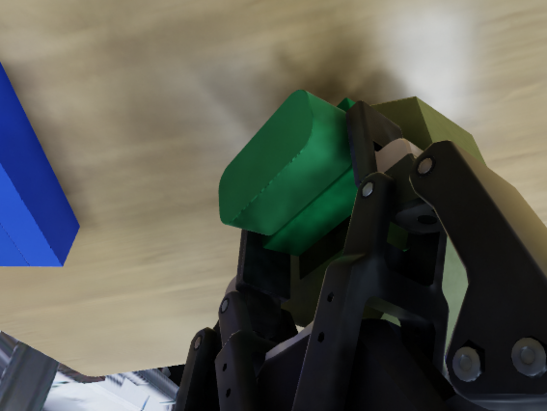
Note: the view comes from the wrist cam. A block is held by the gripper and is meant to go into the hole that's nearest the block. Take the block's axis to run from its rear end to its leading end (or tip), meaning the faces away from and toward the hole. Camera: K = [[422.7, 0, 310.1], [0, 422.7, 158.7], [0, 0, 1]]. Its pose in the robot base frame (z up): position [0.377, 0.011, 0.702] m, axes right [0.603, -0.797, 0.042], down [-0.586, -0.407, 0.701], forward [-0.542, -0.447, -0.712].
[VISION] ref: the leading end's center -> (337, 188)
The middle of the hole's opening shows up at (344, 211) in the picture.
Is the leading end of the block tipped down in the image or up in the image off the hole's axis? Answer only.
Up
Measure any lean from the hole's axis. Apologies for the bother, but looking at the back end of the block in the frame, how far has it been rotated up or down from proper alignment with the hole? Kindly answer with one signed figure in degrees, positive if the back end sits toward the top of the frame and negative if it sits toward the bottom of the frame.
-4°
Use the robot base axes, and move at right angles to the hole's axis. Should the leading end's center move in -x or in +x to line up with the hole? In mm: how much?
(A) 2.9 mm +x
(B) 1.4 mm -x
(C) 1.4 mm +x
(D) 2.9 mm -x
D
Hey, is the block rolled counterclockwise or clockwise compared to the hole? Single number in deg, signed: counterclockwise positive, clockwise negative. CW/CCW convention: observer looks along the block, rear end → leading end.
2
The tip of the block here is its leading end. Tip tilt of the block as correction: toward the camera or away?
As correction, the tip should be tilted 8° toward the camera.
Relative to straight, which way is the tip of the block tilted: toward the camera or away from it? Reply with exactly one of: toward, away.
away
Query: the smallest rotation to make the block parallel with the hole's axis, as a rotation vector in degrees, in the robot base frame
[-9, 0, 2]
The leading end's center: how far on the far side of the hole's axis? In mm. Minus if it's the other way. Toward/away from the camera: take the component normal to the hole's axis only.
4.1
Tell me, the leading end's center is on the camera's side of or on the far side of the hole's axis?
Far side
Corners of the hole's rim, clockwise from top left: (298, 219), (392, 137), (409, 200), (299, 280)
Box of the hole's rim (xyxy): [298, 137, 409, 280]
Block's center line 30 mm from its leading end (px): (279, 166)
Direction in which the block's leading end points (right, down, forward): [0.76, 0.31, 0.56]
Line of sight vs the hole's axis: 56°
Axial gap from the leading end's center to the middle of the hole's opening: 5.5 mm
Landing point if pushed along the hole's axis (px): (347, 193)
